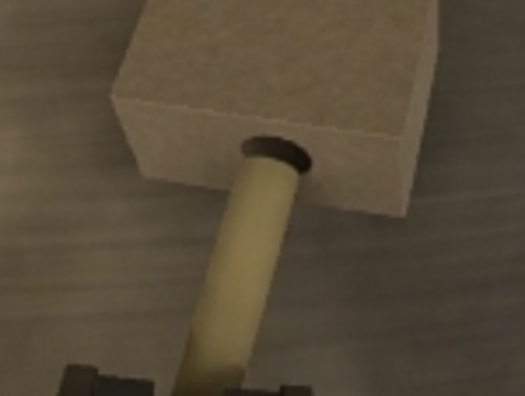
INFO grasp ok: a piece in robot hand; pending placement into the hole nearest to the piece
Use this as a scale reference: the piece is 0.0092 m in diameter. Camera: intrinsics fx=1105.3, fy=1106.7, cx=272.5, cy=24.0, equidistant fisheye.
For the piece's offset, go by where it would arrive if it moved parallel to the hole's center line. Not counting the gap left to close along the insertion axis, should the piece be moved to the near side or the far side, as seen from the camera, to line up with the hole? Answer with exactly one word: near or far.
near
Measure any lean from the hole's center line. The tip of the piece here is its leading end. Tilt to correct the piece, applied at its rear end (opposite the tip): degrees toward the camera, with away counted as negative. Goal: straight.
8°
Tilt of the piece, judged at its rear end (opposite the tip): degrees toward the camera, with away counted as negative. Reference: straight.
-8°
